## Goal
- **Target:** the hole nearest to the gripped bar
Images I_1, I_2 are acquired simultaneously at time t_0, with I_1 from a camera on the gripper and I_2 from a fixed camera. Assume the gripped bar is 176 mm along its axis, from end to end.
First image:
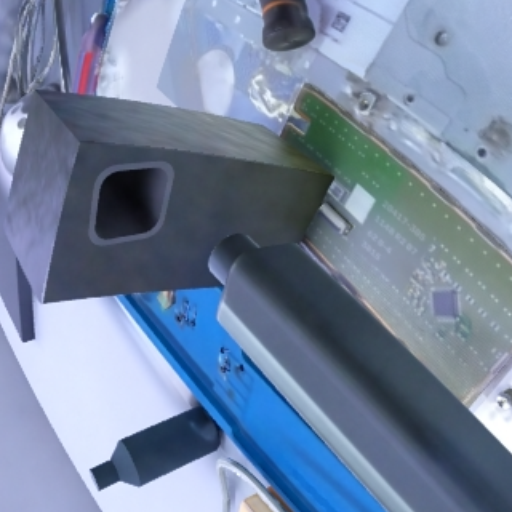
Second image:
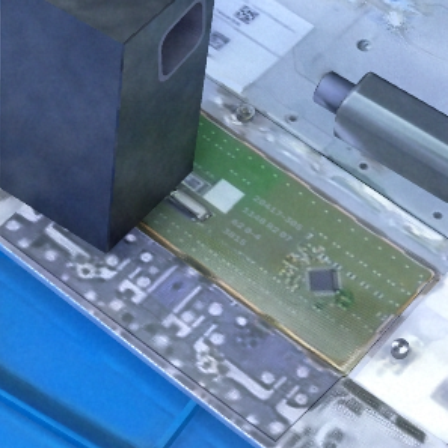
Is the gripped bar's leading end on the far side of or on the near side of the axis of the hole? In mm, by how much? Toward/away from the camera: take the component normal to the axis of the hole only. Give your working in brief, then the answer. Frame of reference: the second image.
The second image: leading end at [322, 86], hole at [182, 39]
The first image: leading end at [229, 253], hole at [131, 203]
Let g be the gap along the axis, d the offset away from the second image's camera, and s the offset downward in the second image
s ≈ -7.1 mm
In the second image it looks 39.3 mm out along the axis: 0.92 g + 0.38 d = 39.3
In the first image it looks 7.8 mm across the axis (right is positive): 0.99 d - 0.15 s = 7.8
Solving: g = 39.9 mm, d = 6.8 mm
Answer: Far side, 6.8 mm

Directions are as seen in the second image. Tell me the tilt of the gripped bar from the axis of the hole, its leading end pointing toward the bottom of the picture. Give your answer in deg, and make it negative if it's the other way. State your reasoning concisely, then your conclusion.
Leading end at [322, 86]
30 mm back along its center line: [416, 141]
If it were straight, that would be at [418, 138]
The difference has a component of 3.5 px toward the bottom of the picture
At about 3.84 px/mm, that's 3.5 / 3.84 = 0.9 mm
Its rear end leans asin(0.9 / 30) = 2° that way, so its leading end points toward the top of the picture
Answer: -2

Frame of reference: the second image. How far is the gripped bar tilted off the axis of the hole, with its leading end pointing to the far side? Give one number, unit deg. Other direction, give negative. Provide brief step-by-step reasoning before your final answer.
If it were straight, the gripped bar would be seen about 72° from end-on
It's seen about 73° from end-on
Its rear end leans 73 - 72 = 1° to the far side, so its leading end points to the near side
Answer: -1

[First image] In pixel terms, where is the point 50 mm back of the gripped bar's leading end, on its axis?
[411, 442]

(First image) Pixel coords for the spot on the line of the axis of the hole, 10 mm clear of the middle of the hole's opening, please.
[147, 223]

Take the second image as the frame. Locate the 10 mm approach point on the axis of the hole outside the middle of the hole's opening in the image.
[211, 55]

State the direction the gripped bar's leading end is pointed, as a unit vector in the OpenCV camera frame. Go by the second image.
[-0.77, -0.52, 0.37]

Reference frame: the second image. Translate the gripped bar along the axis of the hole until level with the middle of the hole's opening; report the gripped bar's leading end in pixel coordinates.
[203, 20]

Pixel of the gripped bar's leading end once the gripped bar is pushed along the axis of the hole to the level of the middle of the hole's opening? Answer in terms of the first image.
[144, 167]

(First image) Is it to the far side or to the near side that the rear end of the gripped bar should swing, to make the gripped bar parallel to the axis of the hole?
Near side

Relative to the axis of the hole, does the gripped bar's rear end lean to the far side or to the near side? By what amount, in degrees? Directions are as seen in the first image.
Far side, 2 degrees

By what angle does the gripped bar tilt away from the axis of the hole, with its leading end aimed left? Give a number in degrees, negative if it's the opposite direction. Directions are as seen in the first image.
0
